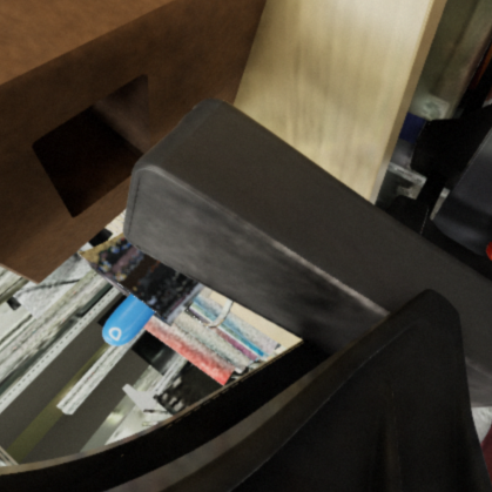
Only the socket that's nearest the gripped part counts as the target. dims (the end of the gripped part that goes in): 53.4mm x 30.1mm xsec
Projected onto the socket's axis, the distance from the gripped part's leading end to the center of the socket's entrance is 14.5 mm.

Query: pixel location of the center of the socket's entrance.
(106, 155)

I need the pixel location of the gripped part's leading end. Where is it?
(158, 167)

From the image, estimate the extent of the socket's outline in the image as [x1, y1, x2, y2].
[36, 74, 150, 215]

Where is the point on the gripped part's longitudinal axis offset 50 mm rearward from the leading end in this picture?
(297, 253)

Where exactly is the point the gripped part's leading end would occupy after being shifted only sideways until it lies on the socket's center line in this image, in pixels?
(146, 185)

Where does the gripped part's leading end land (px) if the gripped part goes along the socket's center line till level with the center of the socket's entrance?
(118, 136)

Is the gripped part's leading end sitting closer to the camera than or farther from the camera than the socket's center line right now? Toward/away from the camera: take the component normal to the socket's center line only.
Closer

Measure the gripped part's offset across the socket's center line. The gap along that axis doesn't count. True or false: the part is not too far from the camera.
True

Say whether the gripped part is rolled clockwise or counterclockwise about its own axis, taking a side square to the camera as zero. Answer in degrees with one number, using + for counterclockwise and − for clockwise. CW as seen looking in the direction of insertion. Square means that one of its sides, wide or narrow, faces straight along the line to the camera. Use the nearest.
-29

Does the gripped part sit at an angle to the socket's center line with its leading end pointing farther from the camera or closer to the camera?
Closer

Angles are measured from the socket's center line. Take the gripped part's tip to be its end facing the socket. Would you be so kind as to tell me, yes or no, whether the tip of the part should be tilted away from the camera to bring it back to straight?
Yes

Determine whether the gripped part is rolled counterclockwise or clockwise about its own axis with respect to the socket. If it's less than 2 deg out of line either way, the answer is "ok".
Clockwise

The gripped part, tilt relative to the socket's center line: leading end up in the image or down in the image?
Down

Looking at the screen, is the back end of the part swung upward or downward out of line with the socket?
upward
